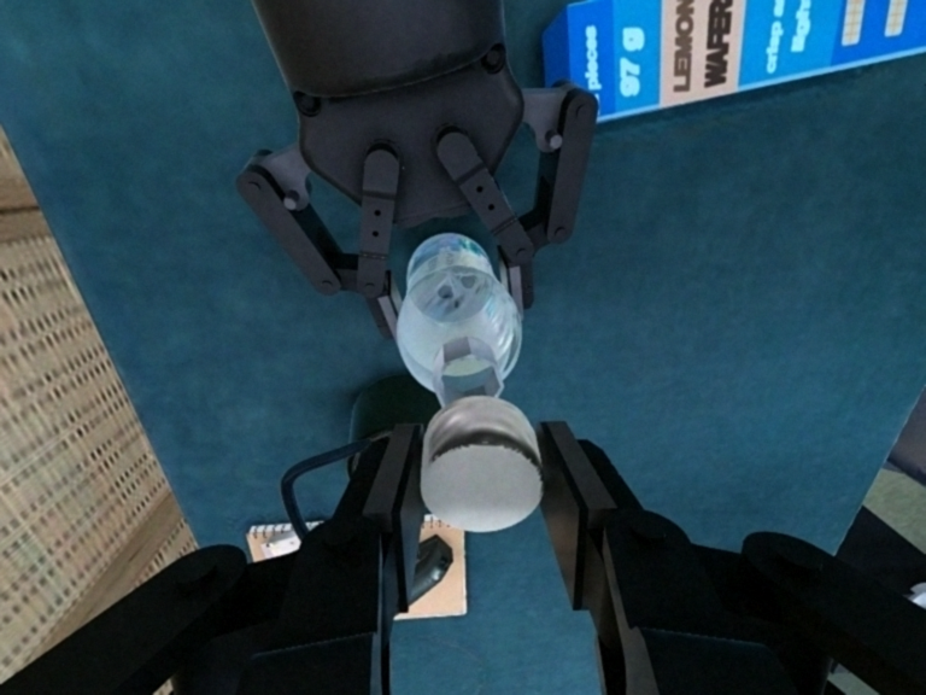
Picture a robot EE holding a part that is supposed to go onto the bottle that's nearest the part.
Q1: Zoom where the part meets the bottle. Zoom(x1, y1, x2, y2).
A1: zoom(330, 270, 590, 530)
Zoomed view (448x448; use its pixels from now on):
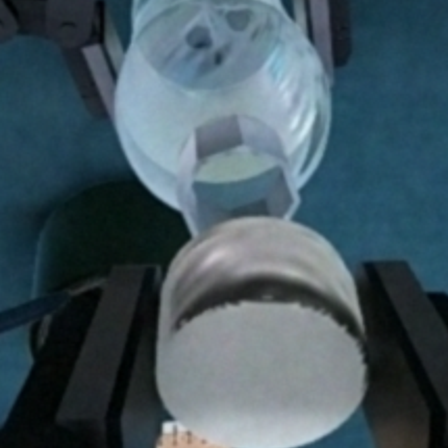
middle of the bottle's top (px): x=239, y=201
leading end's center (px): x=256, y=292
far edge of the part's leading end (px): x=268, y=359
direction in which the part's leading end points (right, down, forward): [-0.02, -0.45, 0.89]
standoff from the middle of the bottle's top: 31.5 mm
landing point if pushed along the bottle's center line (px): x=239, y=194
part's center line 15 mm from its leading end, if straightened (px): x=268, y=358
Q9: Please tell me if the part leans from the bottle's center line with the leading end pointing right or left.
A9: right
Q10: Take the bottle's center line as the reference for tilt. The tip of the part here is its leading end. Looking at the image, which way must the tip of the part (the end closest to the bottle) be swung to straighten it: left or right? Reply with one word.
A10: left
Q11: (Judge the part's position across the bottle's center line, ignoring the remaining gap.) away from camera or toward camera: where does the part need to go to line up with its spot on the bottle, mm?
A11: away from camera, 1.6 mm
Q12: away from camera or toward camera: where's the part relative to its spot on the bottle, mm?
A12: toward camera, 1.6 mm
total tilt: 3.6°
